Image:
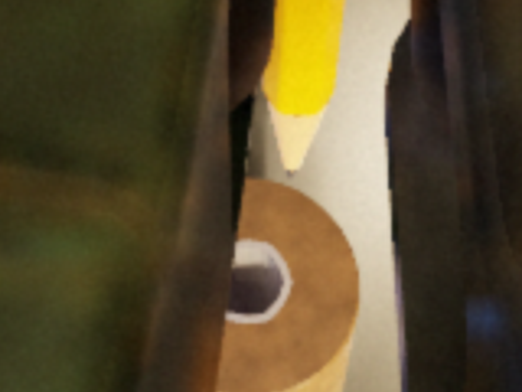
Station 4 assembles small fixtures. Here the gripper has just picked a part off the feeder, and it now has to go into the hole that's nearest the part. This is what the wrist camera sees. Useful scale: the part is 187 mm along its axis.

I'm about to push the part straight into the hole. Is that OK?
No. Tilt the part's back end 4° toward the camera, pivoting on its leading end. Shift the part 3.9 mm left and 8.2 mm toward the camera. Then push it straight in.
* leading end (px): (290, 177)
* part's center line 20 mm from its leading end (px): (299, 69)
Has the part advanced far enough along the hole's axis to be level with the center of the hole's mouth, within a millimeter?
no
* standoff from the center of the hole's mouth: 8.9 mm
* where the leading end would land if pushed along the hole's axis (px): (286, 215)
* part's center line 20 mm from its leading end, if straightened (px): (299, 80)
